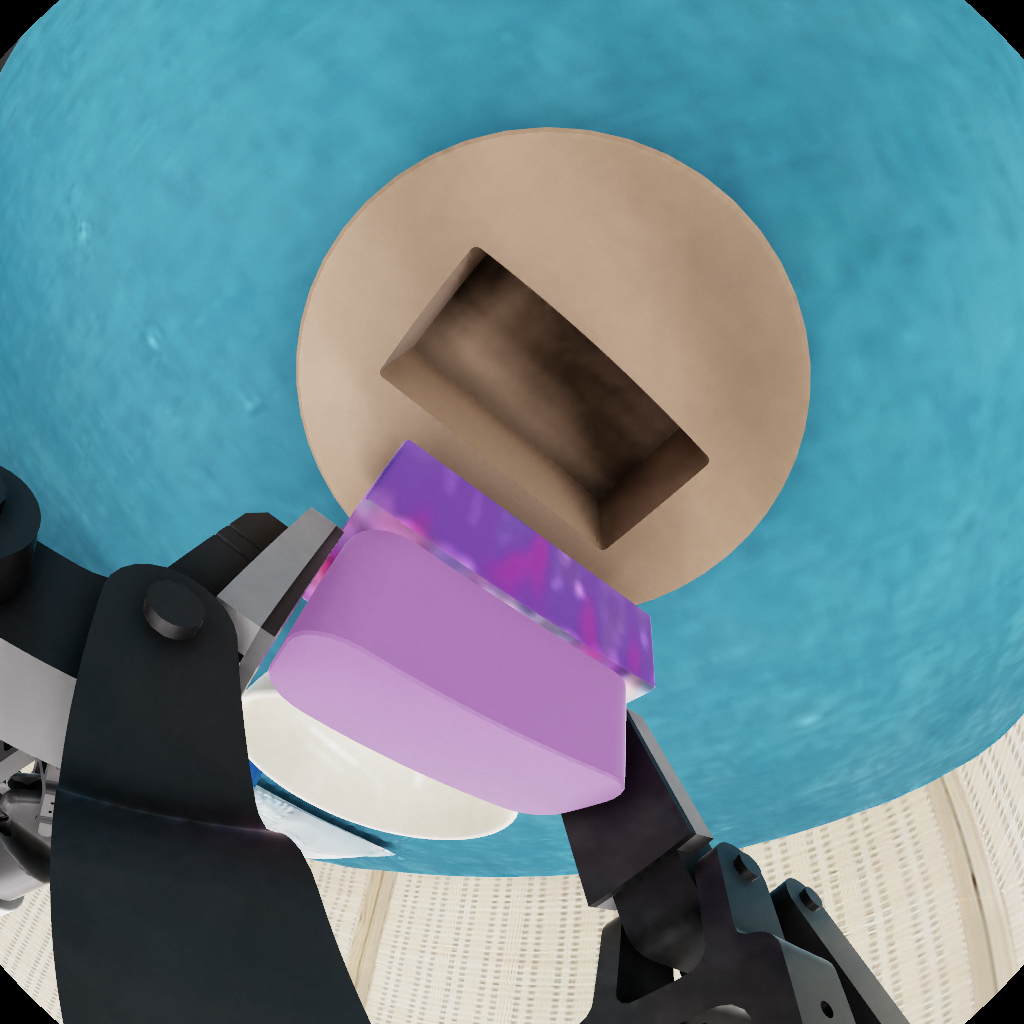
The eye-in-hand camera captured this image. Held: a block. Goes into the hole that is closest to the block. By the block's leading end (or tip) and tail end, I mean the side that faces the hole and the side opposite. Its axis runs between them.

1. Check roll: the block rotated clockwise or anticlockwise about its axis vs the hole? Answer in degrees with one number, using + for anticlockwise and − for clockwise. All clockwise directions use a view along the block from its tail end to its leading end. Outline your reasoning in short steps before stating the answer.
Across its leading end, its midline runs from [368, 492] to [600, 649]
Matched to the hole, that would run from [369, 490] to [598, 650]
So it's rolled about 1° anticlockwise
So: 1
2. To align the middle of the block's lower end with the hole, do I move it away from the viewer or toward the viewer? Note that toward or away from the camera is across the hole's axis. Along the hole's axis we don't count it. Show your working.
Leading end at [494, 579], hole at [548, 413]
Gap along the axis ≈ 13.8 mm
Pushed straight in, it lands at [502, 541]
Its miss has a component of 134.5 px away from the viewer
Scale that way ≈ 4.17 px/mm
Offset = 134.5 / 4.17 = 32.3 mm
So: Toward
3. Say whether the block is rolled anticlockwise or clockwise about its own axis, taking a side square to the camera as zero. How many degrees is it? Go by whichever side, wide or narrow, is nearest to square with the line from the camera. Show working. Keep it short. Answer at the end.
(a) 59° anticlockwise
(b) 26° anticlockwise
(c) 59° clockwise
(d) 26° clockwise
Across its leading end, its midline runs from [368, 492] to [600, 649]
Square to the camera, that would run from [353, 540] to [636, 614]
So it's rolled about 26° clockwise
So: d
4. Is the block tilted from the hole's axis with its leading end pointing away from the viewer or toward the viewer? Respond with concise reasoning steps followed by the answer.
If it were straight, the block would be seen about 41° from end-on
It's seen about 45° from end-on
Its tail end leans 45 - 41 = 4° away from the viewer, so its leading end points toward the viewer
So: Toward
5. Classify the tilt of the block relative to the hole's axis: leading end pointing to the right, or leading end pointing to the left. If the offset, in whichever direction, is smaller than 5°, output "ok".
ok
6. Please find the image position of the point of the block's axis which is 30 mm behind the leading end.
[461, 704]
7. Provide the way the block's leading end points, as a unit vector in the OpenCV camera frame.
[0.15, -0.57, 0.80]
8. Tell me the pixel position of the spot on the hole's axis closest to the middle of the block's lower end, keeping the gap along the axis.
[545, 440]
